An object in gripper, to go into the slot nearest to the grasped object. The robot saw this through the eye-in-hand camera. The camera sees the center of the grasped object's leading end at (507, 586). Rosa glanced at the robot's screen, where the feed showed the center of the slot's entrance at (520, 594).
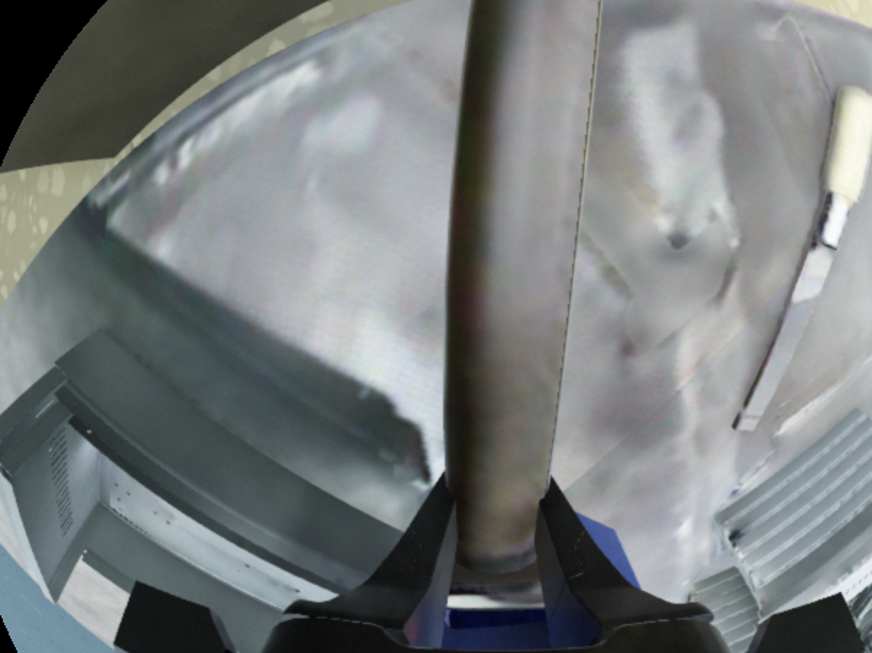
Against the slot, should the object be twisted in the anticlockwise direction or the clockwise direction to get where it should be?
anticlockwise
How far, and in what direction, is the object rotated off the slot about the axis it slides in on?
6 degrees clockwise
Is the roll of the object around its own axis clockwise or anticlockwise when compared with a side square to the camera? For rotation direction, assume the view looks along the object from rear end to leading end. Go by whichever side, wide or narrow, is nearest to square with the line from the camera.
Anticlockwise
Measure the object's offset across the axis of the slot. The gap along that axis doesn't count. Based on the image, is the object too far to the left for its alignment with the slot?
Yes
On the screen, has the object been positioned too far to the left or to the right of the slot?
It has been positioned too far to the left.
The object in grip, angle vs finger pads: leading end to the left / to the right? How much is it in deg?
Right, 1°
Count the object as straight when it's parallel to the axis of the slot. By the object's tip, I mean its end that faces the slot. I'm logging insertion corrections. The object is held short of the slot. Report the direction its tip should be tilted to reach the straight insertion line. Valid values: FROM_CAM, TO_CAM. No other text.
TO_CAM
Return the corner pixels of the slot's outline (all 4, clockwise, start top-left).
(442, 572), (584, 559), (602, 611), (445, 629)
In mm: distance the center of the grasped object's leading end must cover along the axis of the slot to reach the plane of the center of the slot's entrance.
5.2 mm
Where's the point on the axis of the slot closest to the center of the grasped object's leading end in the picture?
(521, 588)
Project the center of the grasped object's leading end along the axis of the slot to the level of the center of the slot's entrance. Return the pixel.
(507, 592)
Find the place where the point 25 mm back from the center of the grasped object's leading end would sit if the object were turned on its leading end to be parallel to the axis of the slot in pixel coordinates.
(509, 551)
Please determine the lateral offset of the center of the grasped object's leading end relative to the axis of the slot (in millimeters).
5.8 mm
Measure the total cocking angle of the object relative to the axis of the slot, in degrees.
5°
